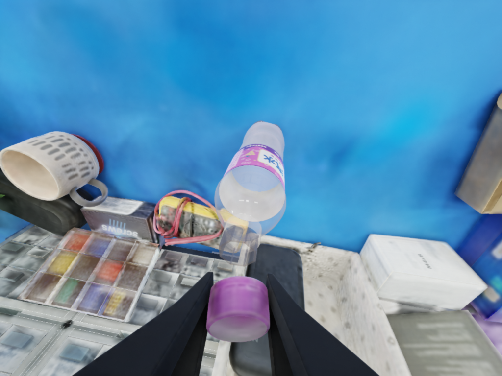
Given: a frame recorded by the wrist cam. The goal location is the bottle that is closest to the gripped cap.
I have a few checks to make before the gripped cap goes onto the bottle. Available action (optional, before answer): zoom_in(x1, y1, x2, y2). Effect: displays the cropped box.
zoom_in(170, 200, 320, 350)
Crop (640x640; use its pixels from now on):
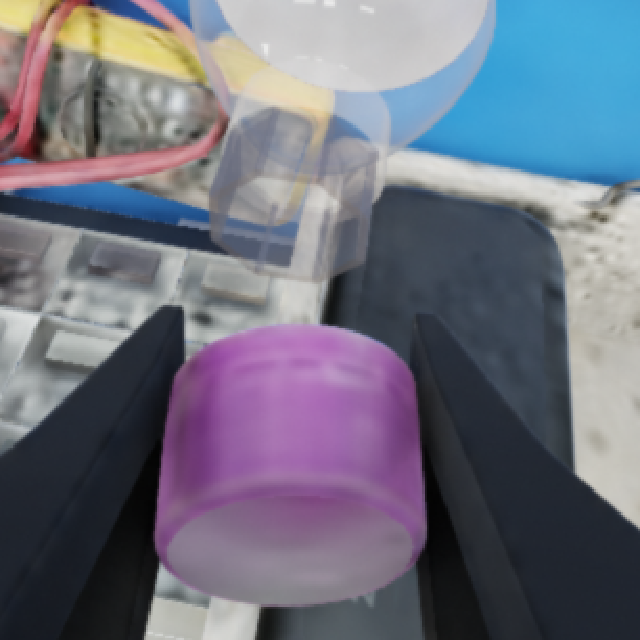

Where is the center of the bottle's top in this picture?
[287, 229]

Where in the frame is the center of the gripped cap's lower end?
[294, 395]

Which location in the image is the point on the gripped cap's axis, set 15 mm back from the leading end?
[291, 533]

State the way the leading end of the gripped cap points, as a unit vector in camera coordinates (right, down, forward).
[-0.03, -0.54, 0.84]

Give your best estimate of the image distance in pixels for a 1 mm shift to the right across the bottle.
6.9

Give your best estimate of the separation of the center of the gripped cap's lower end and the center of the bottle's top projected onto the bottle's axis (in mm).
21.8 mm

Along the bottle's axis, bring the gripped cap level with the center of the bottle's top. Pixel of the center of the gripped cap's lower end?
[321, 247]

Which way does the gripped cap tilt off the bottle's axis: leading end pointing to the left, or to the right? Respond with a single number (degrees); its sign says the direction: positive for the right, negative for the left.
-10

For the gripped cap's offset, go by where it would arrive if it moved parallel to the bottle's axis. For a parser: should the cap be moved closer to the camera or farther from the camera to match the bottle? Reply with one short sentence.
It should be moved closer to the camera.

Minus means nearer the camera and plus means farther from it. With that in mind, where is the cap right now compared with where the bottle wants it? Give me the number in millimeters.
+2.3 mm

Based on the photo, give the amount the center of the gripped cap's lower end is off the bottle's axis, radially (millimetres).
5.8 mm
